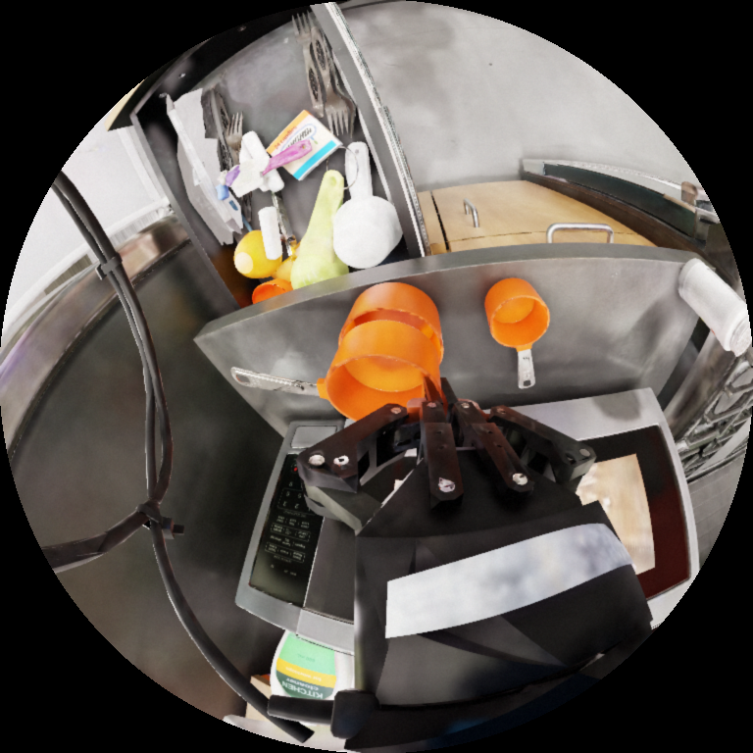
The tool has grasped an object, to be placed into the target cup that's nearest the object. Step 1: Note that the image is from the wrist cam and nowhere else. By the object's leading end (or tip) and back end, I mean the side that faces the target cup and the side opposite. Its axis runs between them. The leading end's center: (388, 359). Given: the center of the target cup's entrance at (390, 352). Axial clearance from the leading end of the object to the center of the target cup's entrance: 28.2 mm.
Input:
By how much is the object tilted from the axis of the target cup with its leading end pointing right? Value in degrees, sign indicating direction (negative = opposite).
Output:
0
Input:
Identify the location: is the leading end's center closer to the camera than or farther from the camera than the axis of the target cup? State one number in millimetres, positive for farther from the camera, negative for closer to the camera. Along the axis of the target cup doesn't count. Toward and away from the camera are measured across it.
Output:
-19
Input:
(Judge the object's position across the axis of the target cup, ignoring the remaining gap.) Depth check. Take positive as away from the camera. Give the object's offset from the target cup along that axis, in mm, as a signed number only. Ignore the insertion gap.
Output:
-19
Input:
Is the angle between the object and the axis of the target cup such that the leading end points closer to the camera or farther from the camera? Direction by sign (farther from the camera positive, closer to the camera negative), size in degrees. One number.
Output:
0
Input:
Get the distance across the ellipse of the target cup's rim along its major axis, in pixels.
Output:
100 px
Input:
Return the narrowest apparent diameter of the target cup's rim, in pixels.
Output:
73 px
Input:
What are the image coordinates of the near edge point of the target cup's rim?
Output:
(396, 310)
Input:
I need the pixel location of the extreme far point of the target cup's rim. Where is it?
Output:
(385, 384)
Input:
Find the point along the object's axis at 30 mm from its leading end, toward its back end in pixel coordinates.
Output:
(382, 393)
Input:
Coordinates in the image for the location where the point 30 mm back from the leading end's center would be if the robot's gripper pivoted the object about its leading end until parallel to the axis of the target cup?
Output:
(382, 393)
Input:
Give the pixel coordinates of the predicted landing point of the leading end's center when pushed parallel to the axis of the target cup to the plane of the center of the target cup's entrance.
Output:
(392, 334)
